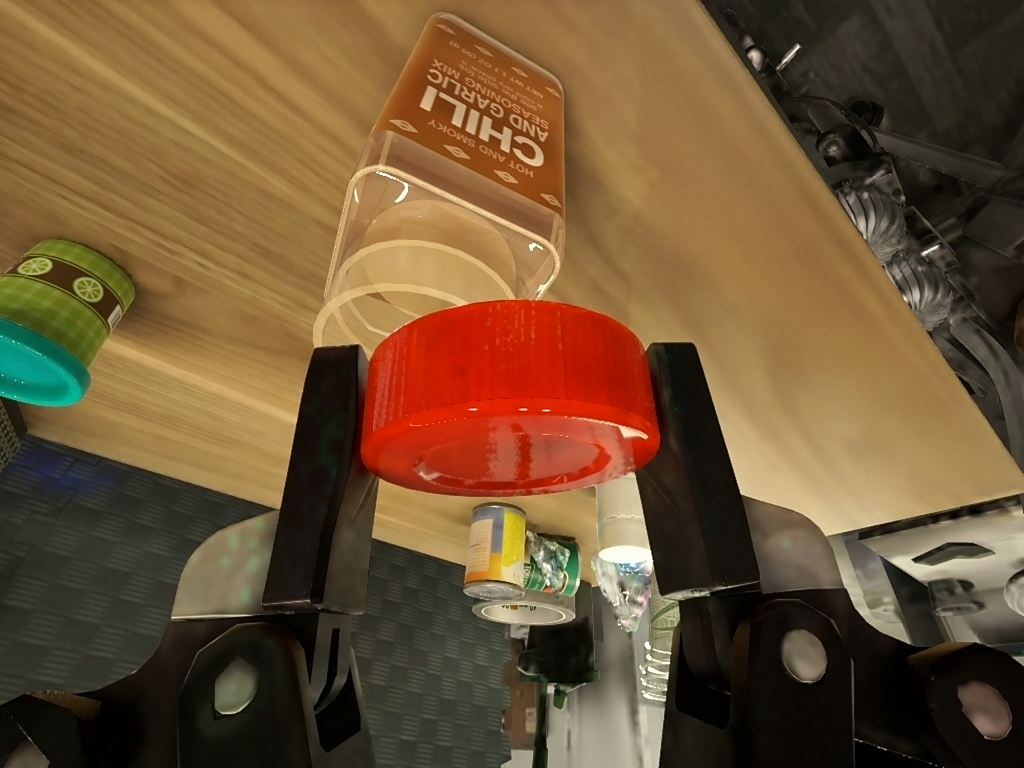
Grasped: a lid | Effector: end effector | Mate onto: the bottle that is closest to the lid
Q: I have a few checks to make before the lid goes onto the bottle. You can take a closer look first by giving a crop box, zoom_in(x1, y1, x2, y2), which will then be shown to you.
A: zoom_in(190, 30, 820, 660)
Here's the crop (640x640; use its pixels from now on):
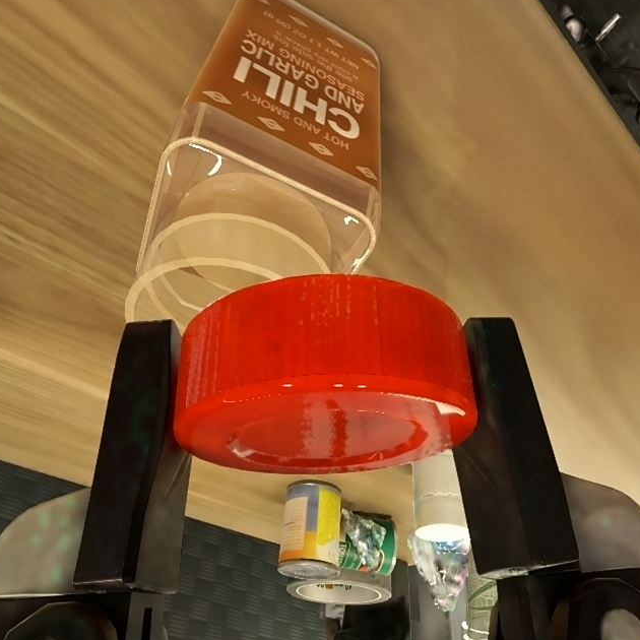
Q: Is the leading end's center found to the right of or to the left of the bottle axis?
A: right
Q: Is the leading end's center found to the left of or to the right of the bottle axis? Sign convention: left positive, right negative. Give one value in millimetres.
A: -16
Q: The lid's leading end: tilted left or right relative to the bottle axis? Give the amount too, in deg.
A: left, 8 degrees
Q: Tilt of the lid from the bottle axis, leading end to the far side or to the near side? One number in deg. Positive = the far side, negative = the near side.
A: -11
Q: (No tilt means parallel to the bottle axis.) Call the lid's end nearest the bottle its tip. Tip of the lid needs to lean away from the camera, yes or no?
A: Yes
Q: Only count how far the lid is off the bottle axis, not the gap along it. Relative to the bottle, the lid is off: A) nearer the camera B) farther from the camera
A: A
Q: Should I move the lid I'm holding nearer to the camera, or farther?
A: I should move it farther.
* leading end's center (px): (323, 354)
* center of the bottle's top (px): (231, 337)
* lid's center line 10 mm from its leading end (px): (326, 414)
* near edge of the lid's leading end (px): (359, 272)
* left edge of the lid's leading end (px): (179, 349)
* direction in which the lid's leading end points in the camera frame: [-0.05, -0.90, 0.43]
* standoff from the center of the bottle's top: 8 mm
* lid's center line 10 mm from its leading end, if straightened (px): (319, 408)
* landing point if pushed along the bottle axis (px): (326, 318)
